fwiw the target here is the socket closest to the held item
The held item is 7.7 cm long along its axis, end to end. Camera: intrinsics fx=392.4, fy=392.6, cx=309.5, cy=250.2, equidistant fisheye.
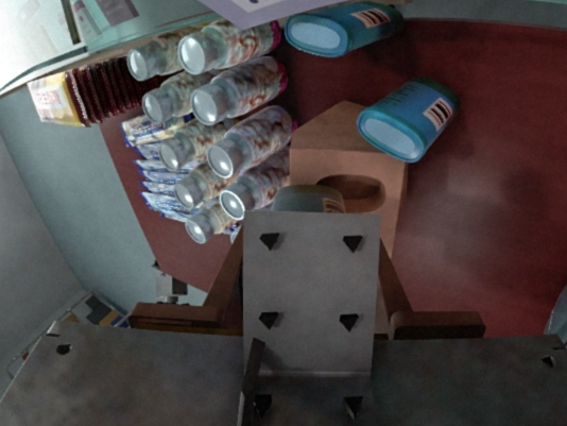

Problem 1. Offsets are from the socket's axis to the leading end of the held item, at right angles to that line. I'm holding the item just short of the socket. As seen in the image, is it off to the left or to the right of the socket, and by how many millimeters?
To the left, 24.4 mm

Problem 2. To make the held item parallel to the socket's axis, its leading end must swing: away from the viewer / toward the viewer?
Toward

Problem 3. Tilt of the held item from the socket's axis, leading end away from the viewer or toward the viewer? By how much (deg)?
5.4° away
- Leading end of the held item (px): [308, 202]
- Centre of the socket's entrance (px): [350, 194]
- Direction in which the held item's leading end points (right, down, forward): [0.00, -0.44, 0.90]
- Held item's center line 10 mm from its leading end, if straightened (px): [307, 209]
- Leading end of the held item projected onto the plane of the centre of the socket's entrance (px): [308, 196]
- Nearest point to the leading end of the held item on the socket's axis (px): [351, 199]
